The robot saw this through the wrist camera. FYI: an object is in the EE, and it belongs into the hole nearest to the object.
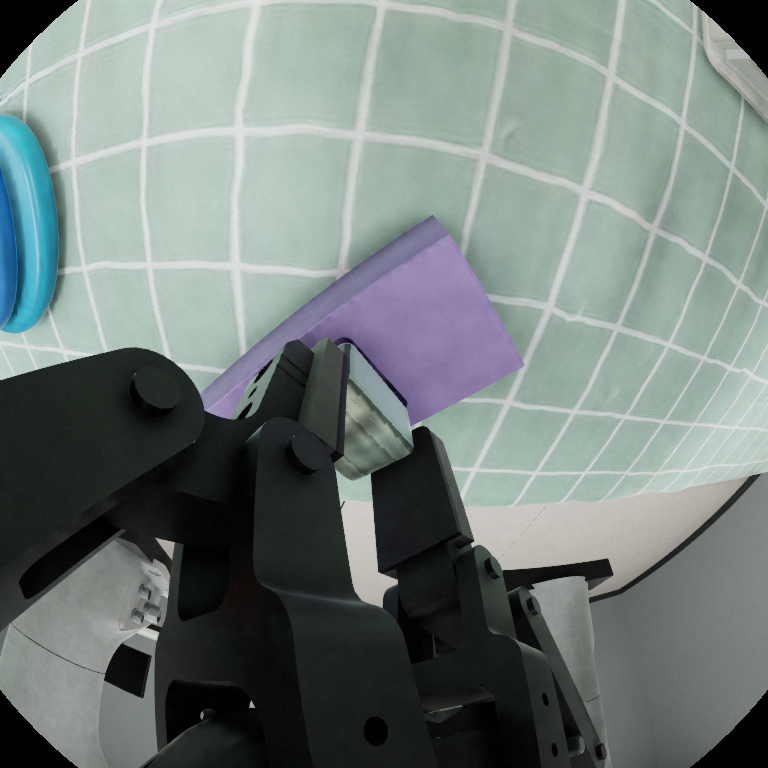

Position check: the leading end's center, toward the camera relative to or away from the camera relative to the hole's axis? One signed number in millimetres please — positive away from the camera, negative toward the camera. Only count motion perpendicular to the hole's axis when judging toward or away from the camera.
-2.0
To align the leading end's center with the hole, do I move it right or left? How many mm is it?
0.2 mm left
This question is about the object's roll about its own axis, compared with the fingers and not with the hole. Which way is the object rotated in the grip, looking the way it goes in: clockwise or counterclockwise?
clockwise
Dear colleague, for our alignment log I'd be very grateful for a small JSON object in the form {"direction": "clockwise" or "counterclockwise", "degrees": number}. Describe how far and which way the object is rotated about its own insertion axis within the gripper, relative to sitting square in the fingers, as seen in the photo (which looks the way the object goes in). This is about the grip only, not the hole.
{"direction": "clockwise", "degrees": 8}
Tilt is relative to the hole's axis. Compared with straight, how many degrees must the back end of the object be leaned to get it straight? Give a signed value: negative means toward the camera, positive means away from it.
+3°
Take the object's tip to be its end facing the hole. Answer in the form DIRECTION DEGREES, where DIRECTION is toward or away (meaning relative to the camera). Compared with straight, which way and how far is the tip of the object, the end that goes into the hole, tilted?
away 3
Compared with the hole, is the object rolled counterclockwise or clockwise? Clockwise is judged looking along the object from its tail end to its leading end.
Clockwise
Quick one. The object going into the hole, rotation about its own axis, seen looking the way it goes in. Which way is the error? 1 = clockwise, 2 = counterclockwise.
1
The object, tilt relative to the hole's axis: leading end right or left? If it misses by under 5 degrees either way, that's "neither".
neither
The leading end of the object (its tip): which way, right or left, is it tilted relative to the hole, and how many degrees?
Left, 3°
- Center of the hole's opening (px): [349, 390]
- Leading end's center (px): [350, 394]
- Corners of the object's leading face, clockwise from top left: [287, 377], [348, 336], [408, 409], [351, 440]
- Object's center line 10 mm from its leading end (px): [349, 416]
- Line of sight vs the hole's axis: 39 degrees
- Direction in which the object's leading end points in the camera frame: [-0.06, -0.57, 0.82]
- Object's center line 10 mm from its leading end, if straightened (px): [347, 417]
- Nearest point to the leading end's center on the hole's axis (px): [348, 399]
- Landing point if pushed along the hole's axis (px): [351, 385]
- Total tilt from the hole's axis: 4 degrees
